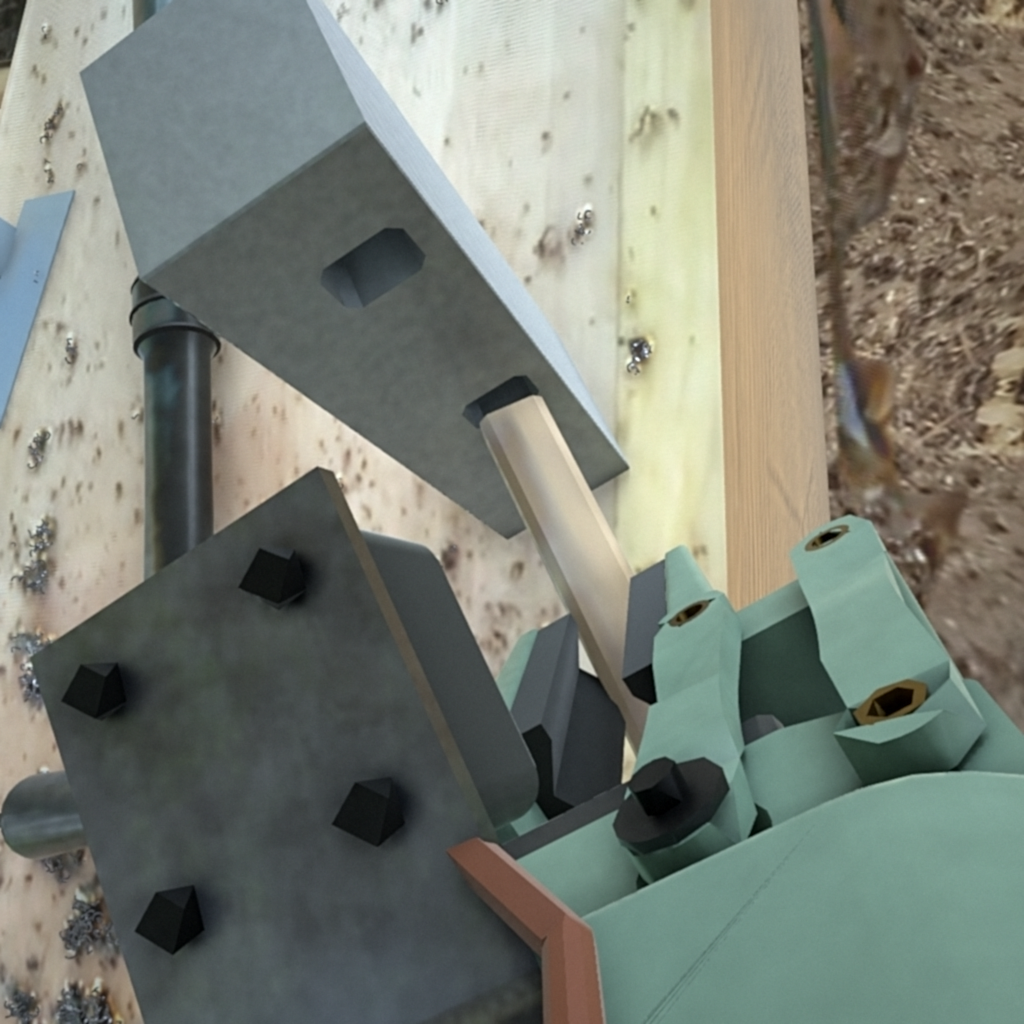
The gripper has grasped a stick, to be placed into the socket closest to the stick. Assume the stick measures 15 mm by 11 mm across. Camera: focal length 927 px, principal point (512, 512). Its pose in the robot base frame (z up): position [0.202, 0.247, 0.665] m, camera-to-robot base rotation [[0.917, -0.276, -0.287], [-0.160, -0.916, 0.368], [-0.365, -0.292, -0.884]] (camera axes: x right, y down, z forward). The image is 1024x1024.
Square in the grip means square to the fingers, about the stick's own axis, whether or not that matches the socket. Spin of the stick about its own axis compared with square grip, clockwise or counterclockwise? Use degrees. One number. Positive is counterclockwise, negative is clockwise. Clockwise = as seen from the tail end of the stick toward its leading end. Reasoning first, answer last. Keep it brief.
Across its leading end, its midline runs from (481, 430) to (542, 404)
Square in the fingers, that would run from (485, 435) to (540, 399)
So it's rolled about 20° clockwise
=> -20
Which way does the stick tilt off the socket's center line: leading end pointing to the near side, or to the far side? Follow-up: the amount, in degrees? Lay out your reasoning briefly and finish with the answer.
If it were straight, the stick would be seen about 59° from end-on
It's seen about 60° from end-on
Its tail end leans 60 - 59 = 1° to the far side, so its leading end points to the near side
=> near side, 1°
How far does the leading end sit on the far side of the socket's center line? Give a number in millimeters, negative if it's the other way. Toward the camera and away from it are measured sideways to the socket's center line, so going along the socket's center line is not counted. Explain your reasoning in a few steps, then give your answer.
Leading end at (512, 417), socket at (500, 402)
Gap along the axis ≈ 7.2 mm
Pushed straight in, it lands at (500, 393)
Its miss has a component of 8.5 px to the near side
Scale that way ≈ 2.31 px/mm
Offset = 8.5 / 2.31 = 3.7 mm
=> -3.7
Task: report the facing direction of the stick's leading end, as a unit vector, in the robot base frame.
[-0.25, 0.97, 0.01]
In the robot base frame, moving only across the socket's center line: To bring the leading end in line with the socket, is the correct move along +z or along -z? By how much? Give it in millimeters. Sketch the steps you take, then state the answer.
Move right ≈ -0.8 mm, along [0.96, 0.24, -0.16]
Move to the far side ≈ 3.7 mm, along [-0.16, -0.04, -0.99]
z: -0.8 × -0.16 + 3.7 × -0.99 = -3.5 mm
=> -z, 3.5 mm
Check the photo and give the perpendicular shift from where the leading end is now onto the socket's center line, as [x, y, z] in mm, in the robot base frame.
[-1.3, -0.3, -3.5]
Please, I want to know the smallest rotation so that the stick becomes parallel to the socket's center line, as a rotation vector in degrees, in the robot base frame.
[0, 0, 0]
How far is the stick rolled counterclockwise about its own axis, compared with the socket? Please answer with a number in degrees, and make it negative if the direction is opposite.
-16
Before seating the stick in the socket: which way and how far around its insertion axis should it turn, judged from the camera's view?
counterclockwise 16°
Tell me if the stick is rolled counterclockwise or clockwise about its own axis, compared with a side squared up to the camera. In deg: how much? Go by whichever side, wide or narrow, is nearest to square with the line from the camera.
clockwise, 7°
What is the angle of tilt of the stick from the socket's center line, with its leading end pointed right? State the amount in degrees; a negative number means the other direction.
0
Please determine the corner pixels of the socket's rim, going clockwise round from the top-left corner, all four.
(457, 410), (522, 370), (543, 394), (480, 432)
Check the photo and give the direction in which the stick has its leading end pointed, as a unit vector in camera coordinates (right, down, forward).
[-0.39, -0.82, 0.42]
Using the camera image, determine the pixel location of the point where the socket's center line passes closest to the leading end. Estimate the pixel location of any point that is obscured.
(512, 426)
